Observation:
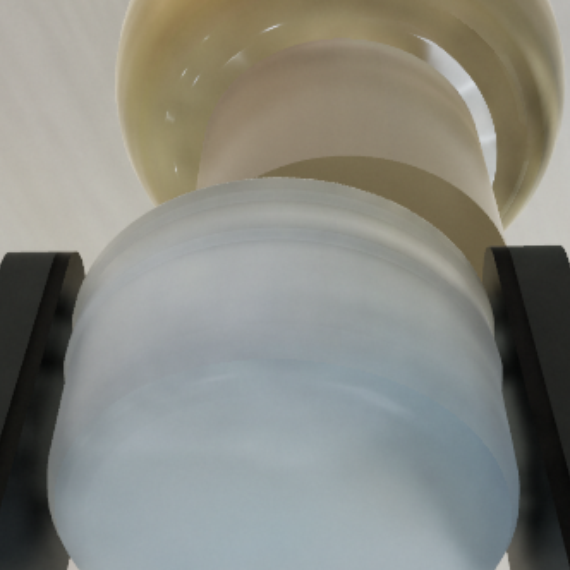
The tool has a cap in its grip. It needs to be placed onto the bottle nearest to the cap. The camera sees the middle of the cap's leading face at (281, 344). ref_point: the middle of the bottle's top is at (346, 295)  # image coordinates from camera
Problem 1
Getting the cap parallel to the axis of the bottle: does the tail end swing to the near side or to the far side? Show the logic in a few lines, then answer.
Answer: If it were straight, the cap would be seen about 42° from end-on
It's seen about 45° from end-on
Its tail end leans 45 - 42 = 3° to the far side, so its leading end points to the near side
Answer: near side
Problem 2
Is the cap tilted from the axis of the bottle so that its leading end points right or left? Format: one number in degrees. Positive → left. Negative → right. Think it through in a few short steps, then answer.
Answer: Leading end at (281, 344)
20 mm back along its center line: (280, 520)
If it were straight, that would be at (276, 512)
The difference has a component of 3.1 px right
At about 12.14 px/mm, that's 3.1 / 12.14 = 0.3 mm
Its tail end leans asin(0.3 / 20) = 1° that way, so its leading end points left
Answer: 1
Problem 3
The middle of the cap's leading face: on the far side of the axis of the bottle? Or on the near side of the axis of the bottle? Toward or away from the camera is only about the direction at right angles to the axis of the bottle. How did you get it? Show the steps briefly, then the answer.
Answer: Leading end at (281, 344), bottle at (346, 295)
Gap along the axis ≈ 10.2 mm
Pushed straight on, it lands at (283, 278)
Its miss has a component of 16.3 px to the near side
Scale that way ≈ 7.43 px/mm
Offset = 16.3 / 7.43 = 2.2 mm
Answer: near side
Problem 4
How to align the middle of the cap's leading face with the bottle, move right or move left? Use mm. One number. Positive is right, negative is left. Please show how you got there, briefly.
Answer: Leading end at (281, 344), bottle at (346, 295)
Gap along the axis ≈ 10.2 mm
Pushed straight on, it lands at (283, 278)
Its miss has a component of 62.6 px left
Scale that way ≈ 9.43 px/mm
Offset = 62.6 / 9.43 = 6.6 mm
Answer: 6.6
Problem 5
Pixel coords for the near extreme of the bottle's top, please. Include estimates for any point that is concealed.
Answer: (346, 154)
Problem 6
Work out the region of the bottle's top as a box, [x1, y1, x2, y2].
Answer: [182, 155, 515, 417]
